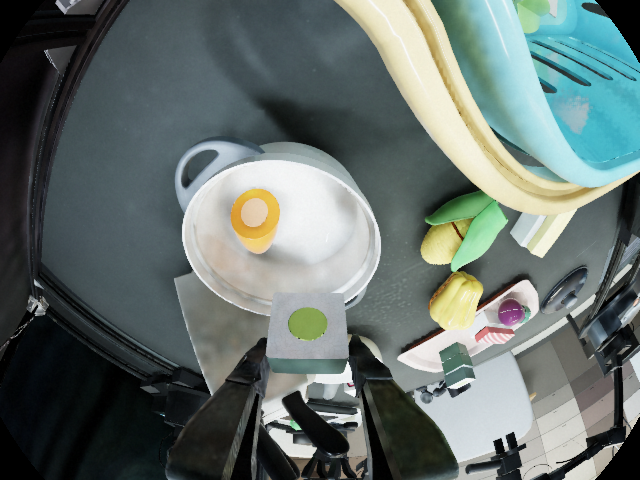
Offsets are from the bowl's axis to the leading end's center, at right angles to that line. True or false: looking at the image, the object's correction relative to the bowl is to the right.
False
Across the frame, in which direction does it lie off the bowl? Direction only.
right
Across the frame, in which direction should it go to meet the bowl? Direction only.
left
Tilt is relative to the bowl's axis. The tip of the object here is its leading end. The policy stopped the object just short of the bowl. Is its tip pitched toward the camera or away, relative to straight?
Its tip is pitched toward the camera.
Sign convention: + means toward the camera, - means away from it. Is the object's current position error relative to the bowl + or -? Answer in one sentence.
The error is -.
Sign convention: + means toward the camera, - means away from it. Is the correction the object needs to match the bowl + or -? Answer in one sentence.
The correction is +.
